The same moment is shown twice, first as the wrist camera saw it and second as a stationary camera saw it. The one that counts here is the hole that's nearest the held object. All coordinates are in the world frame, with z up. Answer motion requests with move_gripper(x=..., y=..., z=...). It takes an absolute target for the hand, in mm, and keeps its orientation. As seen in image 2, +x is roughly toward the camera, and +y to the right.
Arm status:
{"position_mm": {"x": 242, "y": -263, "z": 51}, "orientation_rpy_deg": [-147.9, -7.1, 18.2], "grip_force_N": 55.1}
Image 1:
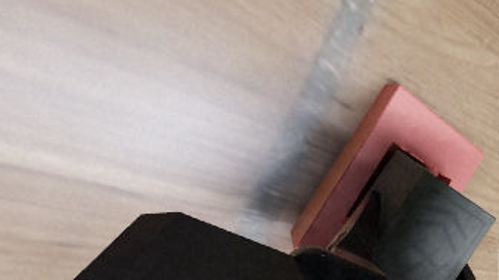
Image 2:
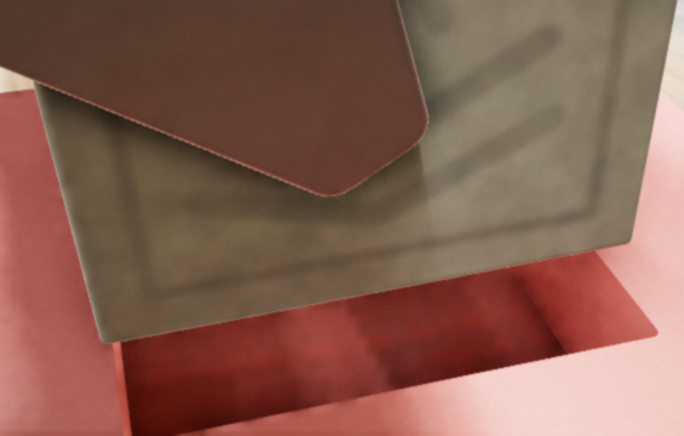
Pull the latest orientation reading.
[-147.9, -7.1, 18.2]

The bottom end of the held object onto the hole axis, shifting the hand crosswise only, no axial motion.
move_gripper(x=242, y=-261, z=51)
